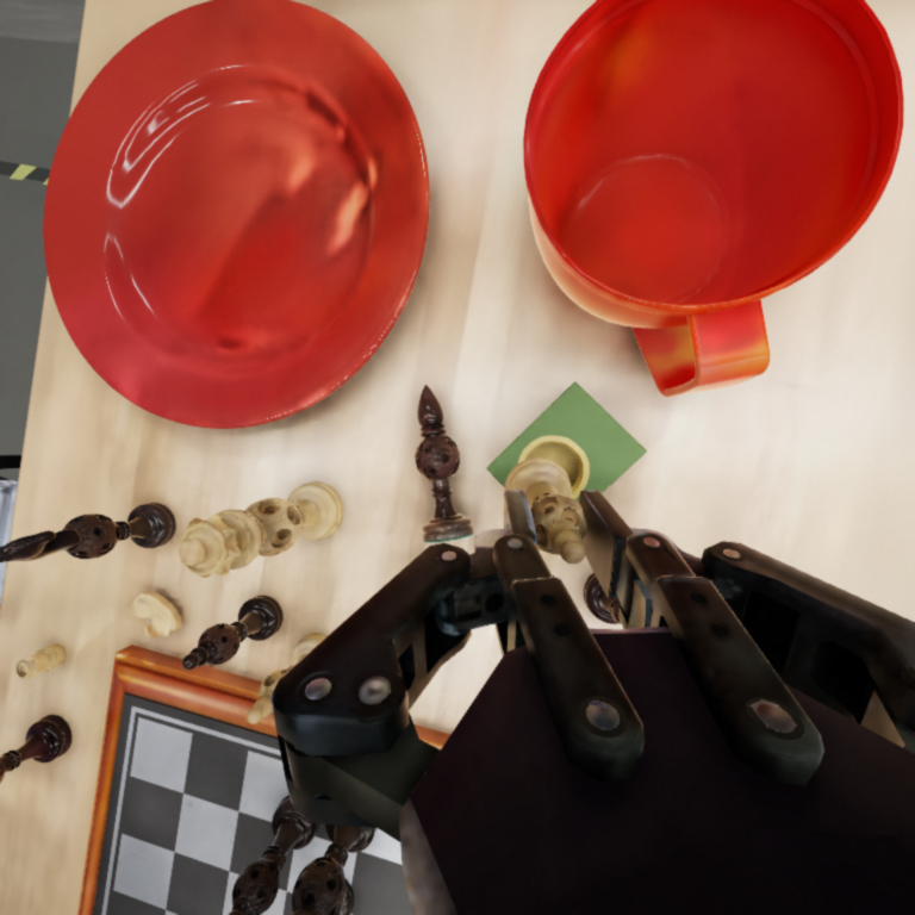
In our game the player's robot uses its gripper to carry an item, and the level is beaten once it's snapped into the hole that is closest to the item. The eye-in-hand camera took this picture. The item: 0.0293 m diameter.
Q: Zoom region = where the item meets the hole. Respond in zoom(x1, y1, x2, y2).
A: zoom(460, 390, 650, 580)
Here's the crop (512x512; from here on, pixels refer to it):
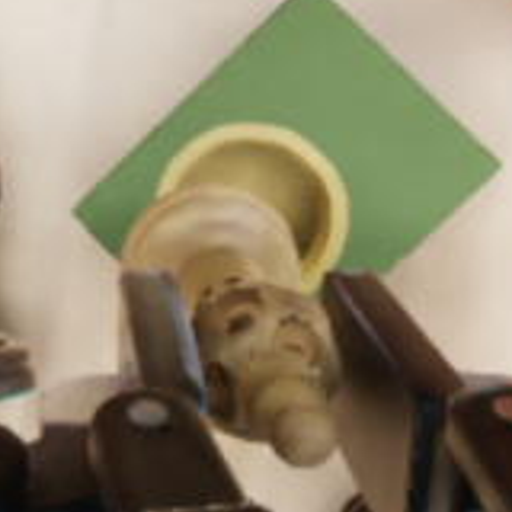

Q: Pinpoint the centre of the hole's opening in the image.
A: [249, 217]

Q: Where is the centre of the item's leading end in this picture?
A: [206, 265]

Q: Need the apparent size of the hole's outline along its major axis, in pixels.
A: 163 px

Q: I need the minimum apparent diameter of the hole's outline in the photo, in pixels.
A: 156 px

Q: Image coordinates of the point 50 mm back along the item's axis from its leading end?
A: [274, 391]

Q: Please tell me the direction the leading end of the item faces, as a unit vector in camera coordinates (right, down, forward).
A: [0.01, -0.25, 0.97]

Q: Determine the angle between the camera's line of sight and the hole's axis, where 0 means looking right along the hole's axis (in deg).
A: 4.5°

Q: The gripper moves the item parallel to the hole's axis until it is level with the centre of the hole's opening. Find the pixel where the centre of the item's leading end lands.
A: [201, 252]

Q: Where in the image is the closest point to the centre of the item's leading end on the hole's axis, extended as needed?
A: [261, 225]

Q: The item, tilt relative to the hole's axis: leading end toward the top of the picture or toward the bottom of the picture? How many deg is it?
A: Up, 13.5°

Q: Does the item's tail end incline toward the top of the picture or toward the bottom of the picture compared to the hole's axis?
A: Down

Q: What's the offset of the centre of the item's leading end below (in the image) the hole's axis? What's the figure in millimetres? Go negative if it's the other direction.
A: 6.8

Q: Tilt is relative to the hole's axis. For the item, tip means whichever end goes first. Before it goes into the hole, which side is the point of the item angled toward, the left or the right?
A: It's angled toward the left.

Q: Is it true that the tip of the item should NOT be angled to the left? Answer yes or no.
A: yes
